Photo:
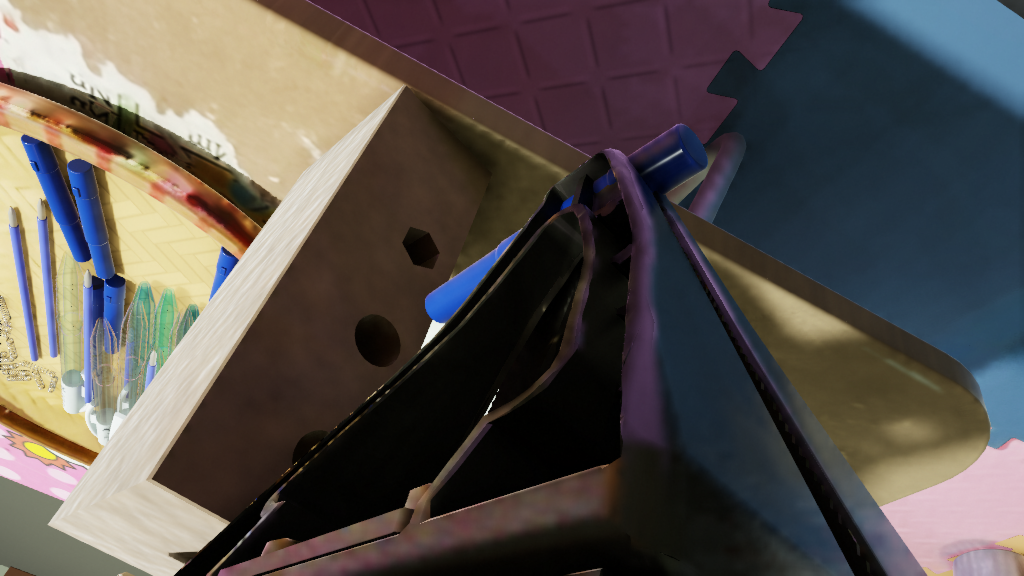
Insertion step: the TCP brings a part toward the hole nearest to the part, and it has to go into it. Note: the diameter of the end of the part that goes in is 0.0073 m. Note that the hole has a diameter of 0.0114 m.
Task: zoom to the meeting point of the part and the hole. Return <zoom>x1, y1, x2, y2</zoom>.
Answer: <zoom>350, 210, 550, 410</zoom>
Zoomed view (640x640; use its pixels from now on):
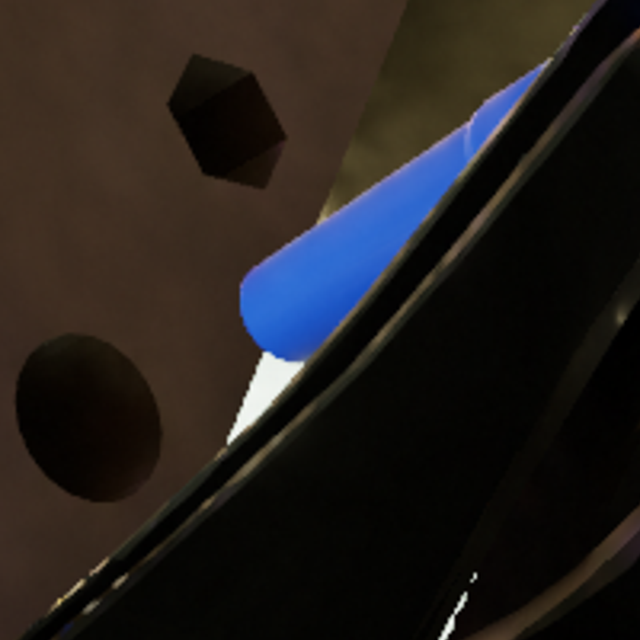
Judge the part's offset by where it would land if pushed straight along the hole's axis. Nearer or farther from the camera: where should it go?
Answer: farther
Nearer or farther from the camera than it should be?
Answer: nearer
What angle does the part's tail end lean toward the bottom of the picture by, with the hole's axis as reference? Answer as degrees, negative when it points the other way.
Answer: -4.0
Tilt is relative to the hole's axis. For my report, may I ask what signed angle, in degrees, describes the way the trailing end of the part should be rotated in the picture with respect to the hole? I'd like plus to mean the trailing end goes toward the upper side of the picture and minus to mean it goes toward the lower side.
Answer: -4.0°
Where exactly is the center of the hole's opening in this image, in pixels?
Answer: (90, 417)
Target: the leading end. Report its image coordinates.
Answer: (280, 315)
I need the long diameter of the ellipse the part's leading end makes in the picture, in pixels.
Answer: 109 px
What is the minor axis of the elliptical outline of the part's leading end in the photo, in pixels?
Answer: 76 px
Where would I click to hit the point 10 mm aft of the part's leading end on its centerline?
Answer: (389, 246)
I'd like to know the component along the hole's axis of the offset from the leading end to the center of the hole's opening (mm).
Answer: 21 mm
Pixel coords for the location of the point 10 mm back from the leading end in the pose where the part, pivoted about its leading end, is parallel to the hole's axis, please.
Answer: (395, 257)
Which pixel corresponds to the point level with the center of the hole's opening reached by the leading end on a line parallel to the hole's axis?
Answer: (70, 422)
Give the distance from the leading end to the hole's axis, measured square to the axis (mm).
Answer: 2 mm
